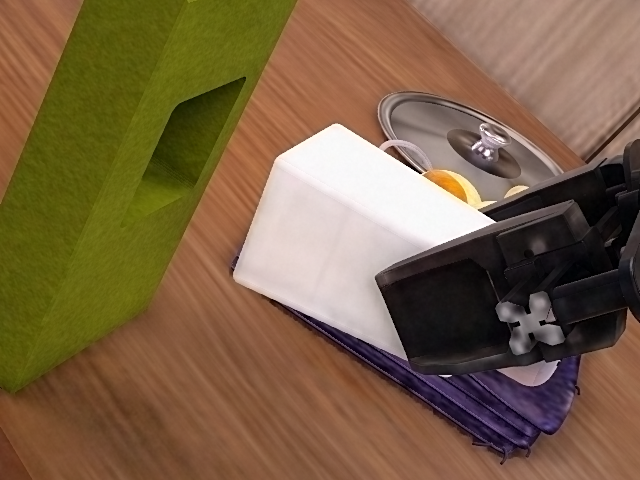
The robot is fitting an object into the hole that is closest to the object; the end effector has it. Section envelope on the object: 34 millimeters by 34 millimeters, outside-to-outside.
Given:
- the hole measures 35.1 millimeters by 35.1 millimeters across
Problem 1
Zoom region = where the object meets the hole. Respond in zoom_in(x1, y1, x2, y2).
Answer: zoom_in(60, 0, 450, 390)
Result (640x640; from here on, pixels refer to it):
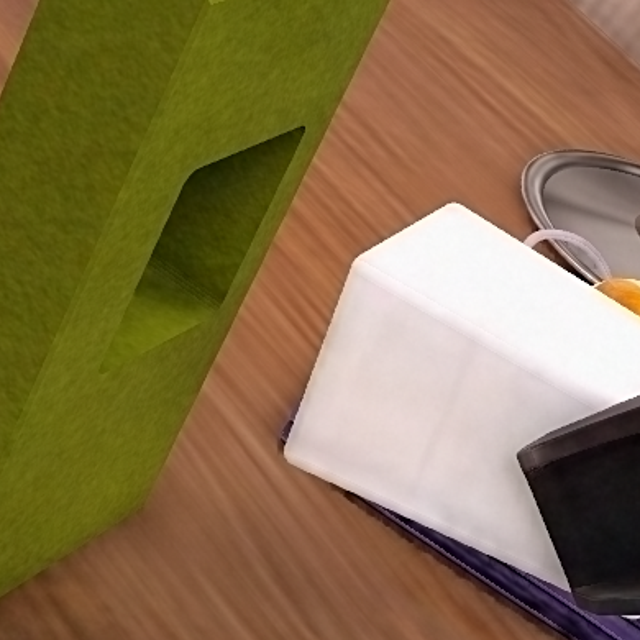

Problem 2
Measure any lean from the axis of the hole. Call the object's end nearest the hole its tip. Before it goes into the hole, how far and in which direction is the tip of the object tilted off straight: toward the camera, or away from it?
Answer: 2° away from the camera

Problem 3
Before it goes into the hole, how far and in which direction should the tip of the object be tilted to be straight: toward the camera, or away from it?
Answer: 2° toward the camera

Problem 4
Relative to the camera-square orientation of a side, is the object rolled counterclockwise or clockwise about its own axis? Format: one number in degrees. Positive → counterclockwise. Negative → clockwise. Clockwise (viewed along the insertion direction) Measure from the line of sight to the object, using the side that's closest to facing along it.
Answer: 26

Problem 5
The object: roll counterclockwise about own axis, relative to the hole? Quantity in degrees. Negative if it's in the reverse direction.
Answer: 0

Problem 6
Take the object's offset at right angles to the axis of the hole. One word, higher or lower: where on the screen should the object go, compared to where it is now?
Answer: lower

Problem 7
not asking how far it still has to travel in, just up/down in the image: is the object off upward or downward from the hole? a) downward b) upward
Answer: b

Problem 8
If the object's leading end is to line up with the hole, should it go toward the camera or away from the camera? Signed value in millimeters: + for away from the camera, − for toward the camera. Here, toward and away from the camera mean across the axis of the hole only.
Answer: -5.1

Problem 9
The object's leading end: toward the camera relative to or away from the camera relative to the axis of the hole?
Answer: away

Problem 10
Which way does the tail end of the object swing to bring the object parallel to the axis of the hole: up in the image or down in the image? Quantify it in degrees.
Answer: down, 6°

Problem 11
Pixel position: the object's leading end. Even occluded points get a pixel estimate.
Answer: (365,325)

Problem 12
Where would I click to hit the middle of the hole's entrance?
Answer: (204,247)

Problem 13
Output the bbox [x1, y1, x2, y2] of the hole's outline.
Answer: [94, 122, 309, 378]

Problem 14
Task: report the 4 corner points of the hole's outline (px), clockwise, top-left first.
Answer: (189,172), (309,122), (217,314), (94,378)

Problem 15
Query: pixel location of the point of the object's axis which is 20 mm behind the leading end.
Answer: (486,390)

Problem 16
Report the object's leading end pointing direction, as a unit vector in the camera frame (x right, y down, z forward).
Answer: [-0.85, -0.46, 0.24]

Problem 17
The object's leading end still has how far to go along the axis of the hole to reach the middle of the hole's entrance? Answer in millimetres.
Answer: 24.7 mm

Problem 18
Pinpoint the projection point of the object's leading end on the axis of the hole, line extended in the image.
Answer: (342,343)

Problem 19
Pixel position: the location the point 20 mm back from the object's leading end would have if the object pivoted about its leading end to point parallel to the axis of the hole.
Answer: (479,404)

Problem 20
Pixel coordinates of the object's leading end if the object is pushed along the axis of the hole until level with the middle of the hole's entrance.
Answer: (228,231)
